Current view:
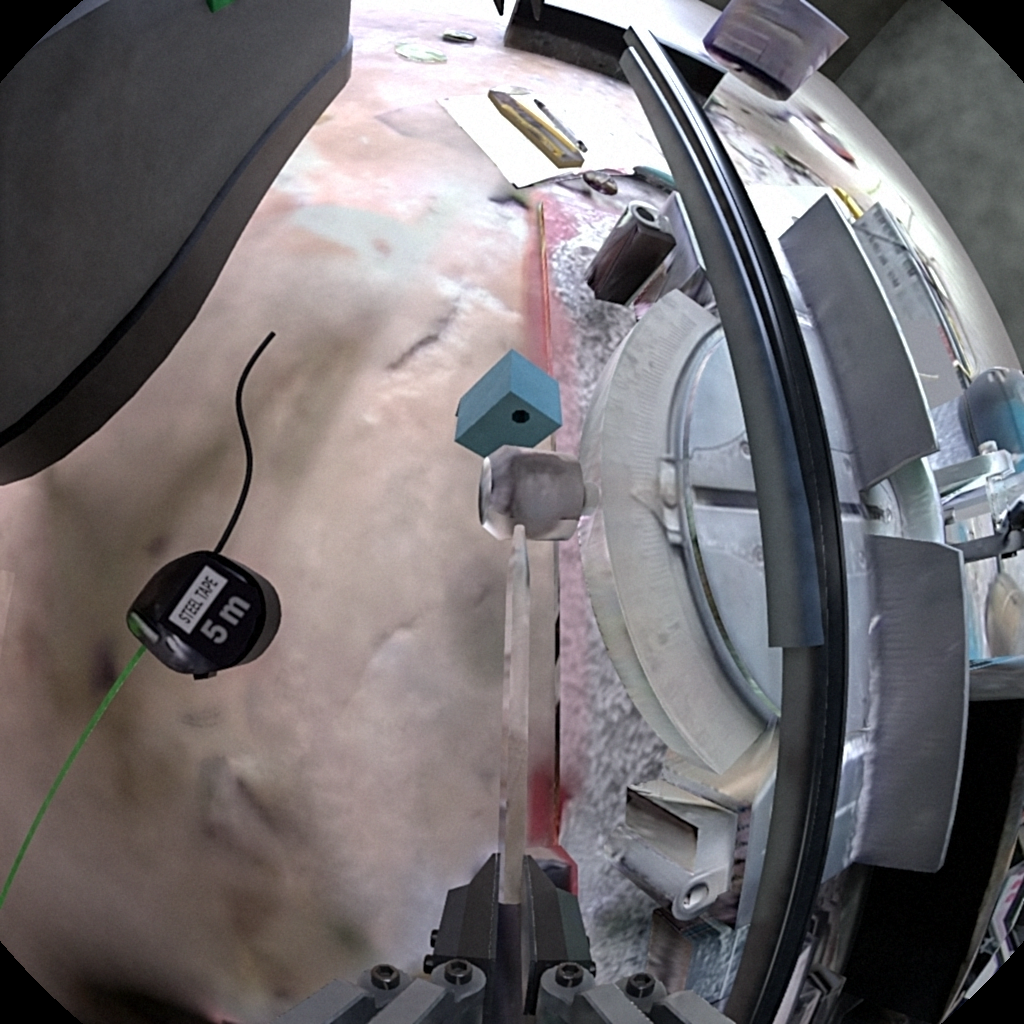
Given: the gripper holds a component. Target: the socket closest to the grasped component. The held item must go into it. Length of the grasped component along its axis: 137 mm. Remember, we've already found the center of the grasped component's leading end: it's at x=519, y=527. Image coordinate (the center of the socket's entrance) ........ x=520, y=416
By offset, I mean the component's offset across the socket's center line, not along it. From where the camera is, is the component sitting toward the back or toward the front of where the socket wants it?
front

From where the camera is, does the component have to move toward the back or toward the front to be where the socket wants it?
back

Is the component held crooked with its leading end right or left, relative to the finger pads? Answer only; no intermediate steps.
left

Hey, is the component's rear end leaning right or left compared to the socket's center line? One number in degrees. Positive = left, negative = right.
0

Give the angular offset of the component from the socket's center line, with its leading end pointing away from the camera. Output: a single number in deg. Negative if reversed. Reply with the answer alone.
-3

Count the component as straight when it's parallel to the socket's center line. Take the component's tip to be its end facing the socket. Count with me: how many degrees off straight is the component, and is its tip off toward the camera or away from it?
3 degrees, toward the camera.
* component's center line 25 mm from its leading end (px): x=518, y=585
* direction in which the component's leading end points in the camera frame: [0.02, -0.84, 0.54]
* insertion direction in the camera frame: [0.02, -0.81, 0.59]

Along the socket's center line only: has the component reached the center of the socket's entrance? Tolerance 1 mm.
no
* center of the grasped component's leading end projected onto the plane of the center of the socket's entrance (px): x=520, y=407
